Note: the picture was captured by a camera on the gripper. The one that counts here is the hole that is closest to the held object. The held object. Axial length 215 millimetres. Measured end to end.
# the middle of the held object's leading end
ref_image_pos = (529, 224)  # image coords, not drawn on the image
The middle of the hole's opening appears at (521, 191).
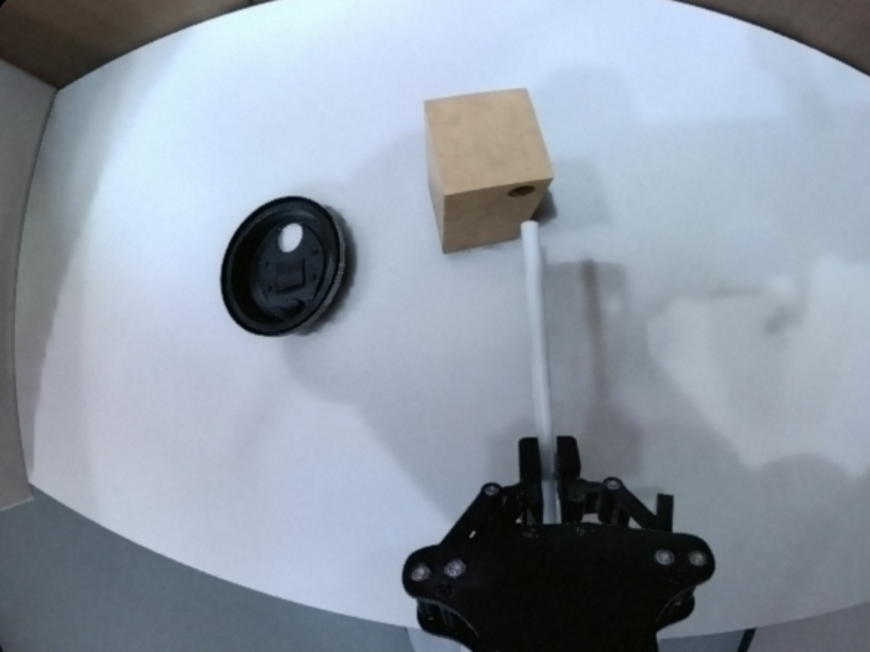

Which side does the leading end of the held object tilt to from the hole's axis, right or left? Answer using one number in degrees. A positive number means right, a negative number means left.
10

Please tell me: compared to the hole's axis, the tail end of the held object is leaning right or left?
Left

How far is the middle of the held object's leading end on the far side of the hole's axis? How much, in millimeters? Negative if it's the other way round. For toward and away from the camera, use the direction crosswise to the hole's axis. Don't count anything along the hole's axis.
6.5

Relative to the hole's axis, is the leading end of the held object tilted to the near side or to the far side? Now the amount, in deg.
Far side, 5°

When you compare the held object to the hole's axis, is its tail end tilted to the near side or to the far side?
Near side

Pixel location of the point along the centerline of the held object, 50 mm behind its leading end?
(537, 339)

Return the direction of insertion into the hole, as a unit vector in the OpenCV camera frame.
[-0.23, -0.97, -0.02]

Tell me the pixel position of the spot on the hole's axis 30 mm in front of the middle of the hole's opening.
(539, 257)

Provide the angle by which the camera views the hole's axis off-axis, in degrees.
69°

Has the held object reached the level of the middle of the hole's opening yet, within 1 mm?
No

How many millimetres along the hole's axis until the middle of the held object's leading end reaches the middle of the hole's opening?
13.4 mm

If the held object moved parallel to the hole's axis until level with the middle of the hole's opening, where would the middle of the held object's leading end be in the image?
(522, 196)
